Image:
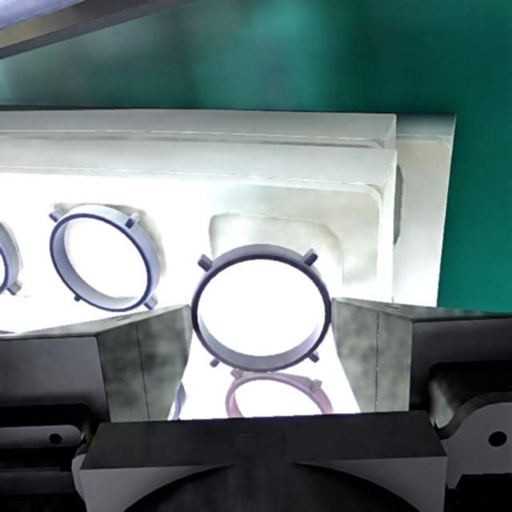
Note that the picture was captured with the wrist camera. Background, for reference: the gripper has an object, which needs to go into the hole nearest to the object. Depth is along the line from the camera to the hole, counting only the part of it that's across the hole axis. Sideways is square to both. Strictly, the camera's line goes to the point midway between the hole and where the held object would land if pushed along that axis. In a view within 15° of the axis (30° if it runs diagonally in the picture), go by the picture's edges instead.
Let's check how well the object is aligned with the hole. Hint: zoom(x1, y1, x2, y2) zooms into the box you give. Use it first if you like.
zoom(140, 130, 420, 410)
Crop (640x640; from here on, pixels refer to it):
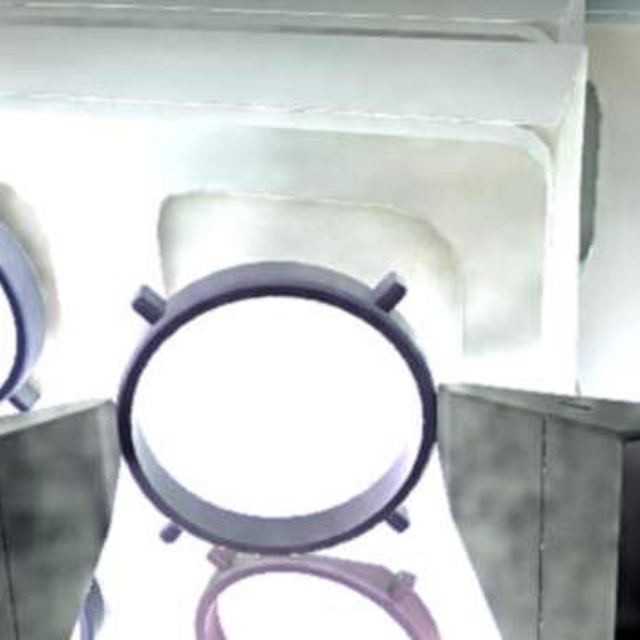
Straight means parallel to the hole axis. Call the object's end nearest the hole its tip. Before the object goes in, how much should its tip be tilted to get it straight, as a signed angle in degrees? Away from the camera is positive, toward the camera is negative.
-12°
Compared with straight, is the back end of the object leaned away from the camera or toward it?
Toward the camera
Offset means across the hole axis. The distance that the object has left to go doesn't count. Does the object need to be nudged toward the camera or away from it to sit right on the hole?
Toward it
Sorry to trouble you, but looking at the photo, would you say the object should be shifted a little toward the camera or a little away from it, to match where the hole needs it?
toward
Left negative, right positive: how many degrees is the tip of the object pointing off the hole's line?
-14°
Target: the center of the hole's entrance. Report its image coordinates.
(301, 347)
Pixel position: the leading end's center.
(276, 401)
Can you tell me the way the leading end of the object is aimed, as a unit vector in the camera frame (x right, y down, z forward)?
[0.01, -0.43, 0.90]
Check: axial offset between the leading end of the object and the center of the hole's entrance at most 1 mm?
no
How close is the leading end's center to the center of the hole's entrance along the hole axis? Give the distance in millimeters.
13.4 mm
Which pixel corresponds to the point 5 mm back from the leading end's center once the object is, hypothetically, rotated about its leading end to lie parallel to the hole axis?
(266, 420)
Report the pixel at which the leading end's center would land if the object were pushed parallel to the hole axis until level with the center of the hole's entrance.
(301, 352)
